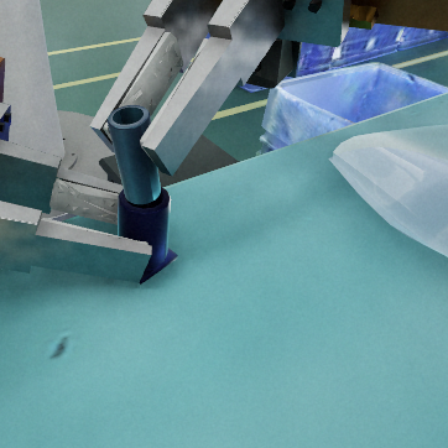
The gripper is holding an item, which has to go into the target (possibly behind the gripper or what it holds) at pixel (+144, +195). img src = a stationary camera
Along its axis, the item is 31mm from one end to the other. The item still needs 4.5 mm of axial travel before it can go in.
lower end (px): (142, 192)
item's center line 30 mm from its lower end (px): (128, 118)
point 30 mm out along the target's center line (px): (145, 120)
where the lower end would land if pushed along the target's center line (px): (142, 202)
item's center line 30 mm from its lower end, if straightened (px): (144, 112)
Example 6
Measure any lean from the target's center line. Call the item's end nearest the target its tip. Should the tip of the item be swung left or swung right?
It should be swung left.
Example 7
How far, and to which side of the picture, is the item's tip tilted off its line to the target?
9° to the right
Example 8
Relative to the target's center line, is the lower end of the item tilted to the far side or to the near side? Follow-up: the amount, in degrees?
far side, 6°
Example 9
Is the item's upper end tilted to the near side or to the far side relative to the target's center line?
near side
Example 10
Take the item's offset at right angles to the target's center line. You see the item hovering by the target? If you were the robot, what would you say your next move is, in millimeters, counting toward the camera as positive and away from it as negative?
-3.8 mm
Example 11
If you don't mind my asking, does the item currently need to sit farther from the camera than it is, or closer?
farther
